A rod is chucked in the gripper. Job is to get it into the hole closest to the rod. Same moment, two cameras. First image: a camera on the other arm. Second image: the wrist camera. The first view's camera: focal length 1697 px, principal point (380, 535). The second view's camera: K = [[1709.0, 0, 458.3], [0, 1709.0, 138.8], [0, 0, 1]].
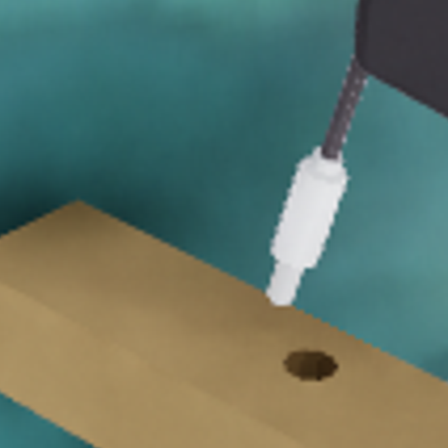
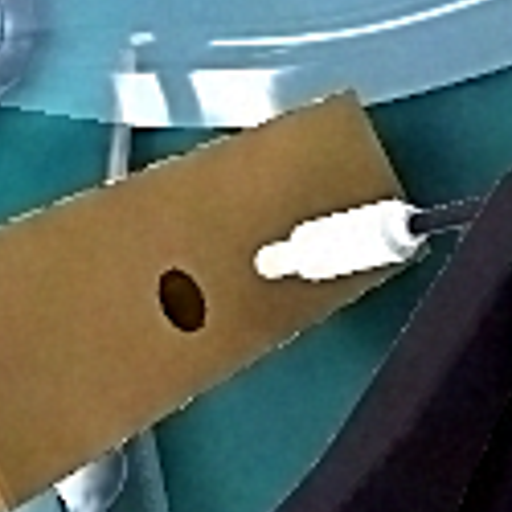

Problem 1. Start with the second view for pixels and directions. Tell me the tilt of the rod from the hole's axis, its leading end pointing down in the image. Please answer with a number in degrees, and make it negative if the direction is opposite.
-8
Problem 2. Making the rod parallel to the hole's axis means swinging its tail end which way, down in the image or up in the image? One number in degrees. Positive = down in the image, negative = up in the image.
-8
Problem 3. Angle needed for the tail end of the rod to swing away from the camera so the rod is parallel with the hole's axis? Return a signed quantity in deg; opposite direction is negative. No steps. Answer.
10
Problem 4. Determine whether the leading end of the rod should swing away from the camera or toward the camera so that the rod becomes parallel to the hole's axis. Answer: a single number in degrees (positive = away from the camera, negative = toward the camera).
-10
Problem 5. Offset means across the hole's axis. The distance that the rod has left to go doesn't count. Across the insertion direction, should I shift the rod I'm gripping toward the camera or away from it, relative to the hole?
I should shift it toward the camera.
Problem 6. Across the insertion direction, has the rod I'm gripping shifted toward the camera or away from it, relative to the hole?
It has shifted away from the camera.
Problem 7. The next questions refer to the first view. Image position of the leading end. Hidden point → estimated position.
(278, 299)
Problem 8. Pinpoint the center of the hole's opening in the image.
(310, 364)
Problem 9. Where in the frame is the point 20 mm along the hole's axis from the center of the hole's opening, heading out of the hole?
(324, 225)
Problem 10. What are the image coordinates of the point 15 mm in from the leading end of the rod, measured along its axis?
(314, 197)
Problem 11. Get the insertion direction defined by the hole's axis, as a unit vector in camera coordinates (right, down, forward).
[-0.11, 0.76, 0.64]
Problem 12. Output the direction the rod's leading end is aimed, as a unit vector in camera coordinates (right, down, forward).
[-0.32, 0.72, 0.61]
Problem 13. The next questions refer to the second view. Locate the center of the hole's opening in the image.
(182, 300)
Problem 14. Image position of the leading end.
(264, 263)
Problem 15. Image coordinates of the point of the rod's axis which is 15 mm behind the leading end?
(370, 236)
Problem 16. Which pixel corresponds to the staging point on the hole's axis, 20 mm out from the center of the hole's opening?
(332, 231)
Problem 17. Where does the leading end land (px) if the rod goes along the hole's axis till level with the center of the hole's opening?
(215, 285)
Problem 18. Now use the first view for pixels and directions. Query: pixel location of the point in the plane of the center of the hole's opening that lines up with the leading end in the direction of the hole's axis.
(275, 345)
